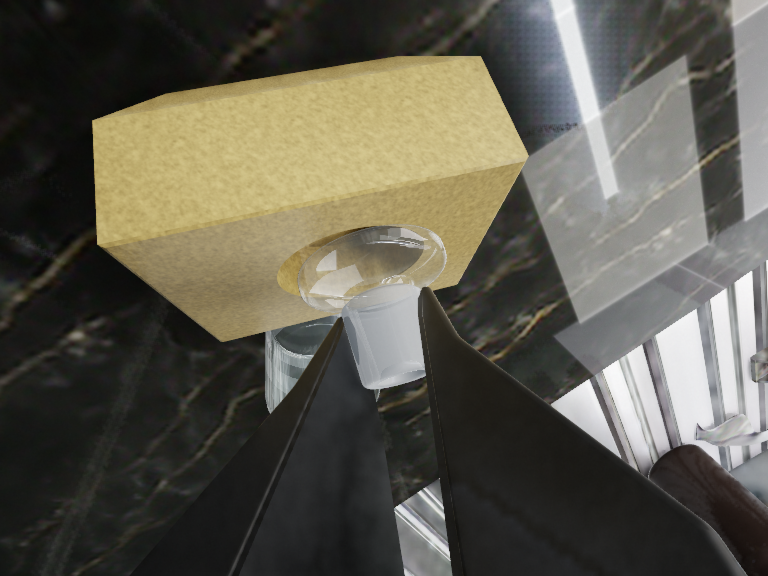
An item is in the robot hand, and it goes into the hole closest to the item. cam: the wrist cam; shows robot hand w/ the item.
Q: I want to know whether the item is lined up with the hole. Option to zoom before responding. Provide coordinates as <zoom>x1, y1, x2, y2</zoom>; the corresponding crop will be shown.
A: <zoom>220, 160, 530, 470</zoom>
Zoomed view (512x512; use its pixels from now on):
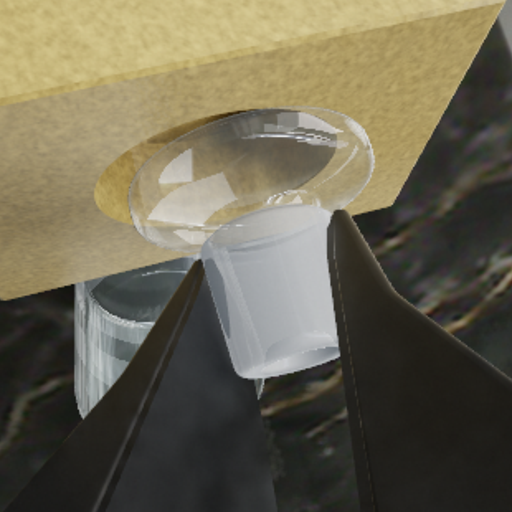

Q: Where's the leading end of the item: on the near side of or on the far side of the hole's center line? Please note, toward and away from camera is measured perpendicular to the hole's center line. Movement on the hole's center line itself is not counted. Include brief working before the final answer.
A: Leading end at (248, 169), hole at (219, 175)
Gap along the axis ≈ 2.1 mm
Pushed straight in, it lands at (244, 157)
Its miss has a component of 10.5 px to the near side
Scale that way ≈ 2.59 px/mm
Offset = 10.5 / 2.59 = 4.1 mm
So: near side

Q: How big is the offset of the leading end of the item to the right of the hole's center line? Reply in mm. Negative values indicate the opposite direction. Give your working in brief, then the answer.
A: Leading end at (248, 169), hole at (219, 175)
Gap along the axis ≈ 2.1 mm
Pushed straight in, it lands at (244, 157)
Its miss has a component of 29.2 px right
Scale that way ≈ 6.28 px/mm
Offset = 29.2 / 6.28 = 4.6 mm
So: +4.6

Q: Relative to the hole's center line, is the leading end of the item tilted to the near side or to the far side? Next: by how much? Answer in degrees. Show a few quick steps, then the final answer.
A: Leading end at (248, 169)
30 mm back along its center line: (301, 356)
If it were straight, that would be at (302, 357)
The difference has a component of 0.8 px to the near side
At about 1.01 px/mm, that's 0.8 / 1.01 = 0.8 mm
Its tail end leans asin(0.8 / 30) = 2° that way, so its leading end points to the far side
So: far side, 2 degrees
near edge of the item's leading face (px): (234, 109)
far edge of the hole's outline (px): (232, 216)
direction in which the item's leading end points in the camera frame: [-0.26, -0.89, 0.36]
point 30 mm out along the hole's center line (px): (268, 355)
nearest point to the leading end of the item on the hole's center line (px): (222, 187)
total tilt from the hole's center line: 1 degree
